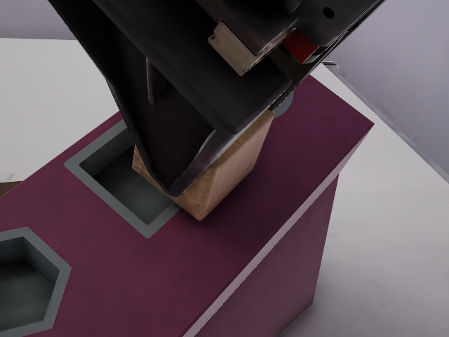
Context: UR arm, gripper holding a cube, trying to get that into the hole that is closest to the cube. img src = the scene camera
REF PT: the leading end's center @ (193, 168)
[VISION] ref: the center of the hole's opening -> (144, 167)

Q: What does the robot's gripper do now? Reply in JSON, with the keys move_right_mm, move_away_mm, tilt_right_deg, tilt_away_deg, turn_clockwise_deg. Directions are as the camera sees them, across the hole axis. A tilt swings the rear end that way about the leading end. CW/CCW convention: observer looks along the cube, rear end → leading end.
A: {"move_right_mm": -15.9, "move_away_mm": -4.1, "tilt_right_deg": 3, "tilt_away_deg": -1, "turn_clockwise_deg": 1}

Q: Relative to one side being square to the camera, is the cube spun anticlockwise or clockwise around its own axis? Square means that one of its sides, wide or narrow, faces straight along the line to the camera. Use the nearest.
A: Clockwise

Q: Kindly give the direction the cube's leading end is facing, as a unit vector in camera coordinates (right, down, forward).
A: [-0.19, 0.57, 0.80]

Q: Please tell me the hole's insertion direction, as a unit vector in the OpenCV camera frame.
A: [-0.24, 0.54, 0.81]

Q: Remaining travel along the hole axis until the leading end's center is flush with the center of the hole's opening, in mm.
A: 1.6 mm

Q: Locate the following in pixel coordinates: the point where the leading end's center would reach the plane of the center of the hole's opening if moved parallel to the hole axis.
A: (192, 171)

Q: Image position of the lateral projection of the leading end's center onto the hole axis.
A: (145, 164)
